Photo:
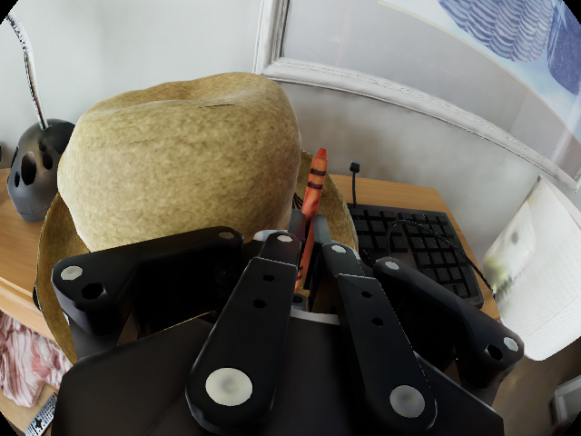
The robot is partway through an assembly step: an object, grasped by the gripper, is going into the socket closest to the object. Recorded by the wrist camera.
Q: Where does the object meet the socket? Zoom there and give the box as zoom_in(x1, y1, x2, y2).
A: zoom_in(240, 250, 340, 350)
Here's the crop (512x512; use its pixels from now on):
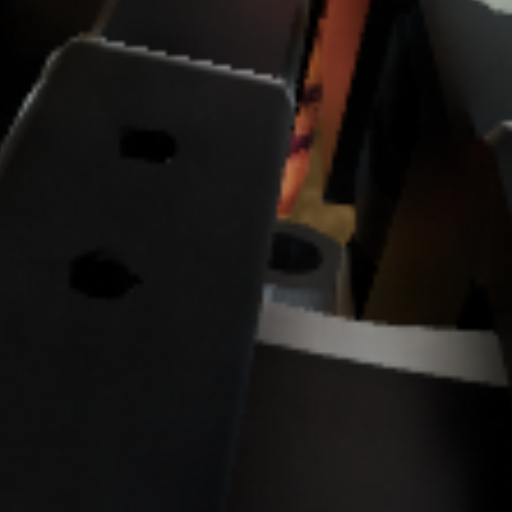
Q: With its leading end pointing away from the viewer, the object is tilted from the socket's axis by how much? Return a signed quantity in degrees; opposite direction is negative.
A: 8
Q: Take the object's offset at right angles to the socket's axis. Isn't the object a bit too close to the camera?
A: Yes
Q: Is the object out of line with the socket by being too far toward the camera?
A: Yes
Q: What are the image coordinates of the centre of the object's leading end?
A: (264, 200)
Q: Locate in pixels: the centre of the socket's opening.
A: (286, 252)
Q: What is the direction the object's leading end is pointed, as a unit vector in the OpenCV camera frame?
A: [-0.18, 0.92, 0.34]
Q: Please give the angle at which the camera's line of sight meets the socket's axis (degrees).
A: 60 degrees
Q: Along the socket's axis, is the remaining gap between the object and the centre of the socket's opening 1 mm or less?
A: no
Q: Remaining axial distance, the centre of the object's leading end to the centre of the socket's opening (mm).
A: 8.2 mm
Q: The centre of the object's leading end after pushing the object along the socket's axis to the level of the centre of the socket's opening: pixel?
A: (251, 260)
